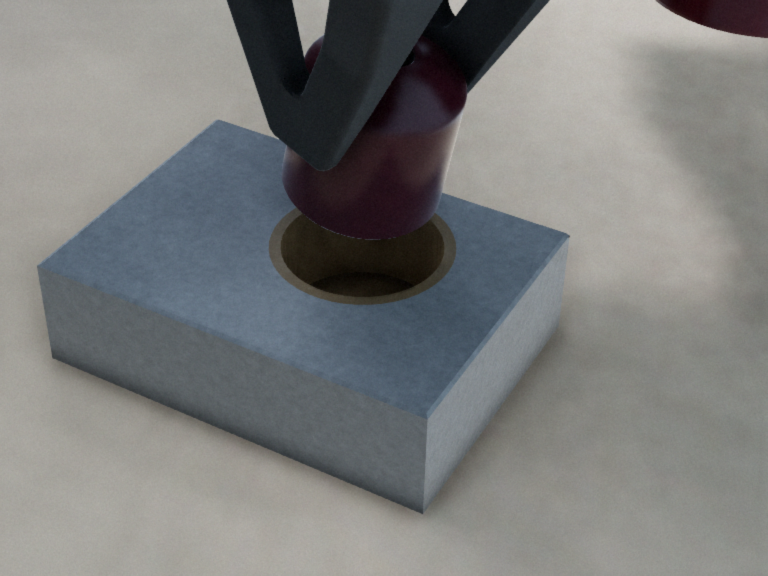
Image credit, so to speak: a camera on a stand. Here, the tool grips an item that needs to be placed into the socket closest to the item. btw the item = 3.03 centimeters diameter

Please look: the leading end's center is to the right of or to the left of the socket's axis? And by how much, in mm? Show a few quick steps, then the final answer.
Leading end at [361, 181], socket at [362, 245]
Gap along the axis ≈ 14.6 mm
Pushed straight in, it lands at [360, 243]
Its miss has a component of 1.8 px to the left
Scale that way ≈ 5.14 px/mm
Offset = 1.8 / 5.14 = 0.4 mm
Final answer: Left, 0.4 mm

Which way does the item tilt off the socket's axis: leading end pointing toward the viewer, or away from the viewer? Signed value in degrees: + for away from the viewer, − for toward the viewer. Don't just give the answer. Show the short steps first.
Leading end at [361, 181]
10 mm back along its center line: [370, 143]
If it were straight, that would be at [361, 137]
The difference has a component of 4.8 px toward the viewer
At about 2.97 px/mm, that's 4.8 / 2.97 = 1.6 mm
Its top leans asin(1.6 / 10) = 9° that way, so its leading end points away from the viewer
Final answer: 9

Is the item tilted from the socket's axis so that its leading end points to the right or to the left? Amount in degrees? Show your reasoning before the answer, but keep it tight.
Leading end at [361, 181]
10 mm back along its center line: [370, 143]
If it were straight, that would be at [361, 137]
The difference has a component of 8.7 px to the right
At about 5.45 px/mm, that's 8.7 / 5.45 = 1.6 mm
Its top leans asin(1.6 / 10) = 9° that way, so its leading end points to the left
Final answer: Left, 9°

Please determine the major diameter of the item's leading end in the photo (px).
161 px

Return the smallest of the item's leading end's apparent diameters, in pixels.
111 px

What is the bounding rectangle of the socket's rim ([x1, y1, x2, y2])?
[280, 198, 444, 296]

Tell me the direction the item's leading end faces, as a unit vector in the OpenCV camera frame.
[-0.18, 0.66, 0.73]

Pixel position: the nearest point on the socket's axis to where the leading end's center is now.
[363, 183]
